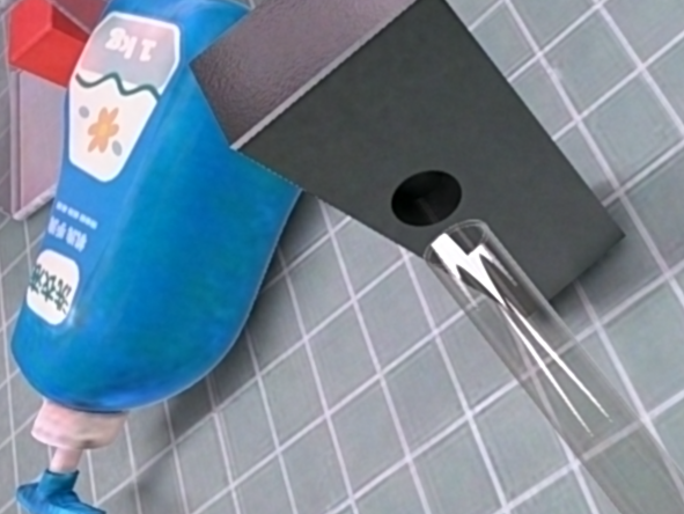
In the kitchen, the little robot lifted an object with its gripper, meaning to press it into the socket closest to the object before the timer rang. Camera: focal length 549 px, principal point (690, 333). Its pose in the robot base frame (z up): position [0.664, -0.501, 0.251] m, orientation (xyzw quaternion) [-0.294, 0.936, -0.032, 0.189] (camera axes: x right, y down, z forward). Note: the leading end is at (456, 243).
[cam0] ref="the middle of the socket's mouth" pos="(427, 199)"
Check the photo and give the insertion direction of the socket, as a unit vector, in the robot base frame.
[0.97, -0.24, 0.00]
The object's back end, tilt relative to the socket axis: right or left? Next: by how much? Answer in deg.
right, 4°
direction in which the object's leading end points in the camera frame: [-0.63, -0.77, 0.10]
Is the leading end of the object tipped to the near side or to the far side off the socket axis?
near side
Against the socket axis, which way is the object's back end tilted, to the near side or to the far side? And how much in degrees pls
far side, 14°
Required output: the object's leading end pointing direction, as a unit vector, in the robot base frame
[0.93, -0.27, 0.25]
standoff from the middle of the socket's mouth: 22 mm
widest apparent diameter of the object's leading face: 73 px
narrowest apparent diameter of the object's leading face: 34 px
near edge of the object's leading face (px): (446, 228)
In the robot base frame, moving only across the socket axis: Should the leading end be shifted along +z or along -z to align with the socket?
-z
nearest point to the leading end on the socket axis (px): (462, 249)
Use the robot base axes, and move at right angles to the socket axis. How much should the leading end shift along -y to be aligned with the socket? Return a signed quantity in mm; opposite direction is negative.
-1
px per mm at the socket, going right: 3.5
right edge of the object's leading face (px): (486, 224)
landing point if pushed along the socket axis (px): (421, 192)
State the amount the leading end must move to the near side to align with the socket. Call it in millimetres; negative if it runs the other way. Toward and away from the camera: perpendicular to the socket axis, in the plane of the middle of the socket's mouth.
-3
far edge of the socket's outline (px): (442, 220)
